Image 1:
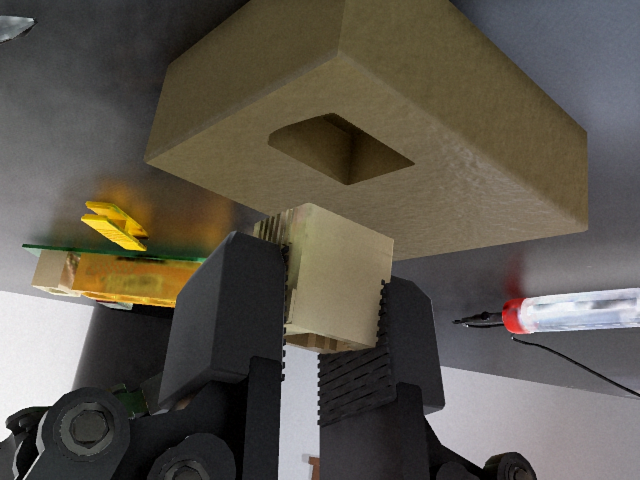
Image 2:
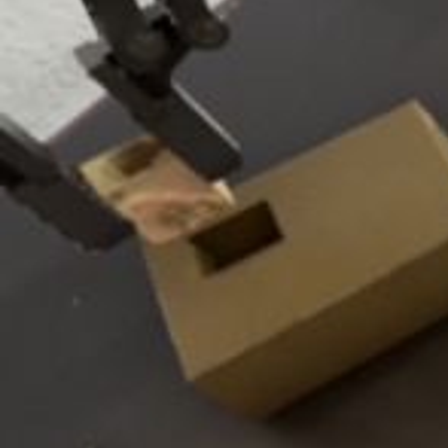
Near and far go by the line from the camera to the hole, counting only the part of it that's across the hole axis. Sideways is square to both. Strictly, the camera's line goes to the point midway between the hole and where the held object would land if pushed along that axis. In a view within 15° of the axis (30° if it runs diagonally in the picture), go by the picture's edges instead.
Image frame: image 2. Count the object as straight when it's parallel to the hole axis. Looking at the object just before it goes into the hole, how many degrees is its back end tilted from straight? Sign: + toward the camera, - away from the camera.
-2°

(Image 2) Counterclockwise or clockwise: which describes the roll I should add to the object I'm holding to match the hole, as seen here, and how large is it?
Clockwise, 3°.

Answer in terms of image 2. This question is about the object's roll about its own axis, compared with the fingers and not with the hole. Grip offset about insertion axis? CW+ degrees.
+9°

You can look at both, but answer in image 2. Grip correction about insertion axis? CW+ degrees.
-9°
